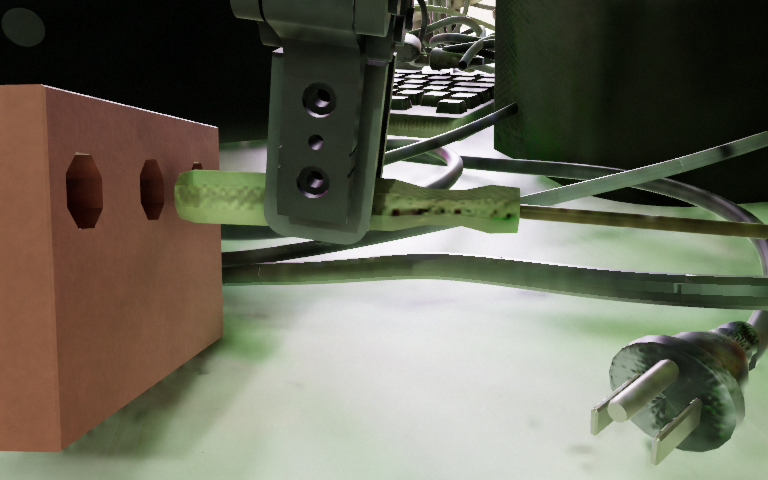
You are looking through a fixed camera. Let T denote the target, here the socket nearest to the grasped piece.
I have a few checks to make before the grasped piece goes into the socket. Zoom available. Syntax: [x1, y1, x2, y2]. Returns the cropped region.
[90, 90, 290, 290]
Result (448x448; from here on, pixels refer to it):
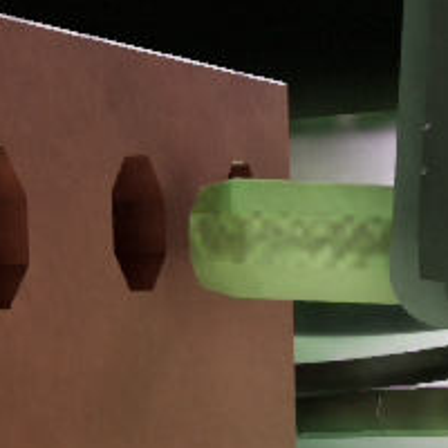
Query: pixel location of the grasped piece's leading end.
(207, 236)
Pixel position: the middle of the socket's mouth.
(140, 222)
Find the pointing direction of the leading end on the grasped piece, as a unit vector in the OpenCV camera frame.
[-1.00, -0.04, 0.09]
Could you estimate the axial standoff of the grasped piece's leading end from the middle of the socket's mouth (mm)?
3.0 mm
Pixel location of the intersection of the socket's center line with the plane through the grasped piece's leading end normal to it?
(170, 222)
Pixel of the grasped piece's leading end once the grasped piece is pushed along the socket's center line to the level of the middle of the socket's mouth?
(178, 237)
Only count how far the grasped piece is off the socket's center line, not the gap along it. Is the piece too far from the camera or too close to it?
Too far from the camera, by 9.6 mm.
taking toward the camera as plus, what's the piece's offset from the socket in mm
-9.6 mm
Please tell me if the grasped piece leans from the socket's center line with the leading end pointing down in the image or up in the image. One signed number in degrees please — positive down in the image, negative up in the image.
-2
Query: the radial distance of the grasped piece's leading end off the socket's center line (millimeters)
9.7 mm
